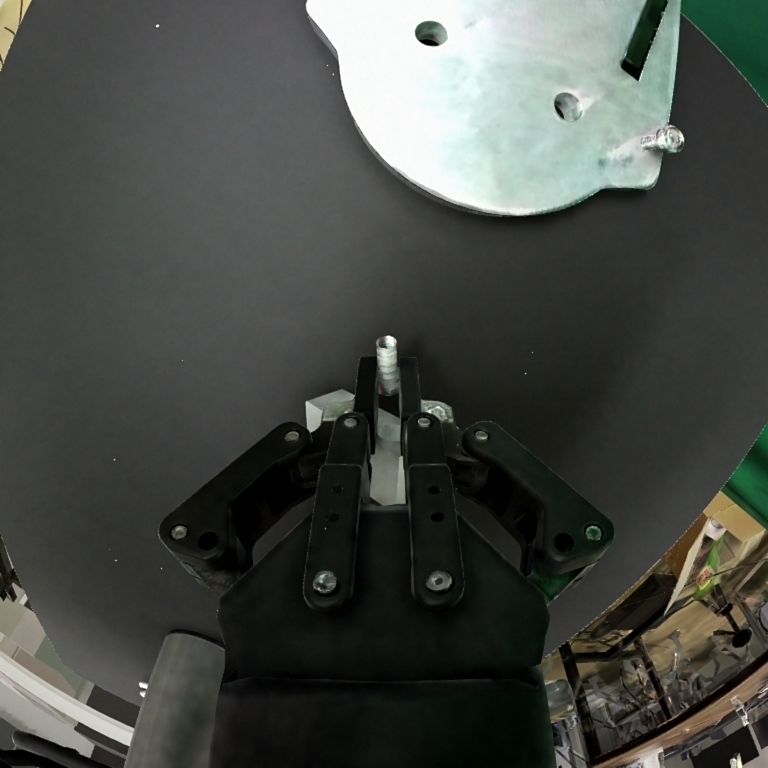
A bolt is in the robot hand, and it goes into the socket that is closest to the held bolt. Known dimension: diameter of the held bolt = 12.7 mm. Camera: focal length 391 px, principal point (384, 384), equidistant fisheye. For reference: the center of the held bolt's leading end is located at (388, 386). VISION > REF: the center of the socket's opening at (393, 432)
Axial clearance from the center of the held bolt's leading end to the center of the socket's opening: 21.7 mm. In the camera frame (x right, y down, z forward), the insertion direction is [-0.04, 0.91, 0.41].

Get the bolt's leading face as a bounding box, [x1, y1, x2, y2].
[373, 376, 403, 397]
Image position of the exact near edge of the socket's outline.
(393, 441)
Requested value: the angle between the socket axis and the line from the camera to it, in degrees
59 degrees
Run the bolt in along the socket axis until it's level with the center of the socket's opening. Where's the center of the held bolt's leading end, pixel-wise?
(386, 429)
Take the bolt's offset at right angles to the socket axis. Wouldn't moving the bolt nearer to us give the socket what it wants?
Yes
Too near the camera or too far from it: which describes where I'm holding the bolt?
Too far from it.
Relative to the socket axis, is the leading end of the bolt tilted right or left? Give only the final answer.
right
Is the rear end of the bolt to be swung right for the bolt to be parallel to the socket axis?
yes
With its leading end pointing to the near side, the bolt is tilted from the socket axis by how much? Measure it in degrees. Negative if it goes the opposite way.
-20
